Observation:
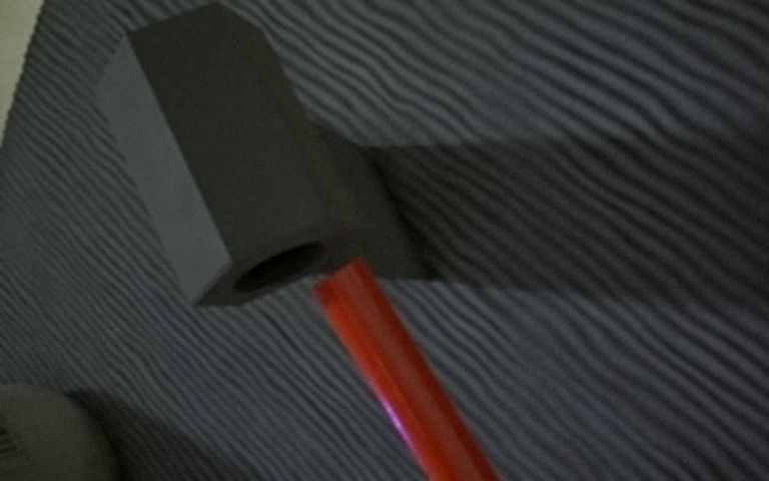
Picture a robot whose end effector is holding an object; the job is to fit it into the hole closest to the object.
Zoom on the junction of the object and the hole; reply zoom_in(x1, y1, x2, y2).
zoom_in(100, 100, 470, 470)
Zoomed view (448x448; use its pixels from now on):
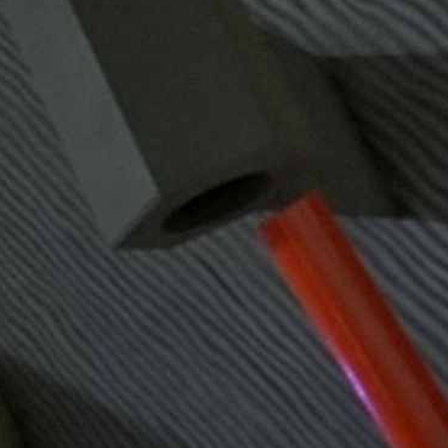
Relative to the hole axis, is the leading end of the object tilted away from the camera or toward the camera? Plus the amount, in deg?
14° toward
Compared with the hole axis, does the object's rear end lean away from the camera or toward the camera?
away
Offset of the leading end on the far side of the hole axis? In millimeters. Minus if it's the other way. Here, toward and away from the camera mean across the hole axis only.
-1
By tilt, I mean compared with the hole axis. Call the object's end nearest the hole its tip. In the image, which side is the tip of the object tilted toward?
Left
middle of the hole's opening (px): (219, 202)
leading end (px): (285, 208)
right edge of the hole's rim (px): (276, 175)
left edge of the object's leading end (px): (253, 228)
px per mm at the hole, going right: 9.9
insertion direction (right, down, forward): [-0.45, -0.86, 0.23]
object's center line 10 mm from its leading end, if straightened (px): (329, 297)
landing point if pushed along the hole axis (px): (268, 176)
